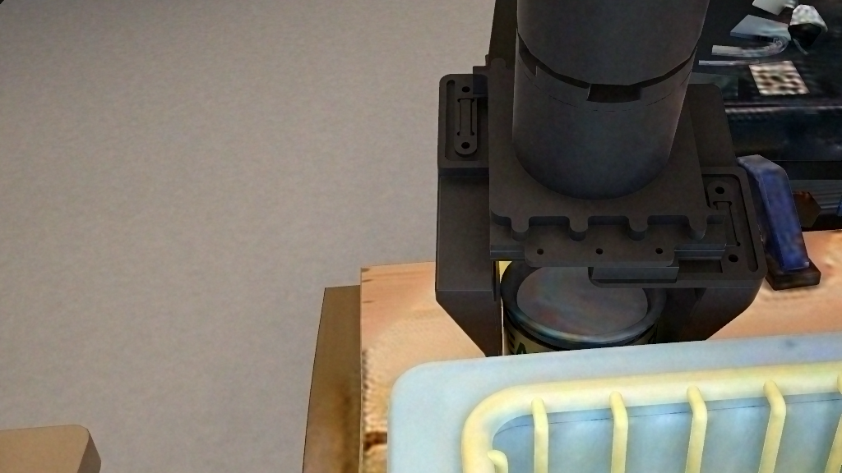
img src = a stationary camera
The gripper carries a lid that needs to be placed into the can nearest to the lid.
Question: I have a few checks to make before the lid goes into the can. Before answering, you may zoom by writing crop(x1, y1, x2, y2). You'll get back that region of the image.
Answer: crop(430, 170, 730, 470)
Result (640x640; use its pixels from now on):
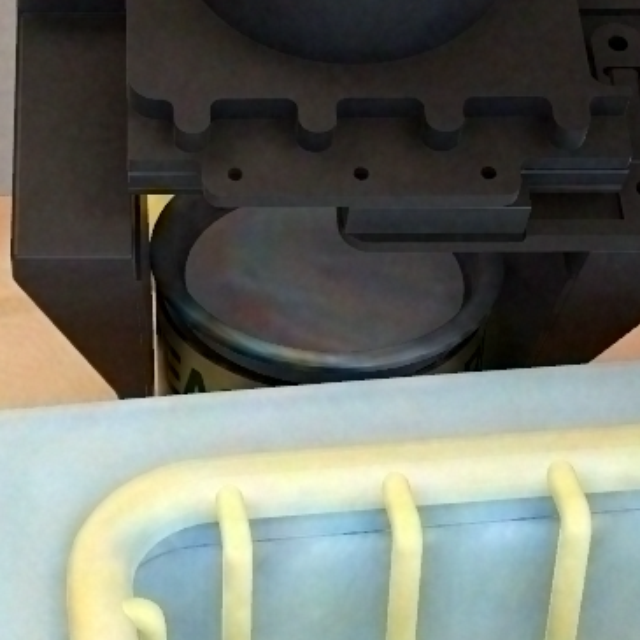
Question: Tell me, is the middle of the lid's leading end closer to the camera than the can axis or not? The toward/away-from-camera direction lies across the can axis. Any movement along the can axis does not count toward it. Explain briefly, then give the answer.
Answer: Lower end at (322, 283), can at (319, 279)
Gap along the axis ≈ 2.5 mm
Pushed straight in, it lands at (322, 293)
Its miss has a component of 13.7 px closer to the camera
Scale that way ≈ 3.27 px/mm
Offset = 13.7 / 3.27 = 4.2 mm
Final answer: Yes
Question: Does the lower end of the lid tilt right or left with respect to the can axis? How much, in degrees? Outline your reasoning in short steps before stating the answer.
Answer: Lower end at (322, 283)
10 mm back along its center line: (325, 243)
If it were straight, that would be at (324, 243)
The difference has a component of 0.9 px right
At about 5.31 px/mm, that's 0.9 / 5.31 = 0.2 mm
Its tail end leans asin(0.2 / 10) = 1° that way, so its lower end points left
Final answer: Left, 1°
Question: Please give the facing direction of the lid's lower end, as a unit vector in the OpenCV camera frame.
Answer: [0.05, 0.81, 0.58]
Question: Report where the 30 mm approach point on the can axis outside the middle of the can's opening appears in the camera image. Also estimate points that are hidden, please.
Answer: (324, 156)
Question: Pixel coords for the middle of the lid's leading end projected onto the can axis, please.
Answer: (320, 269)
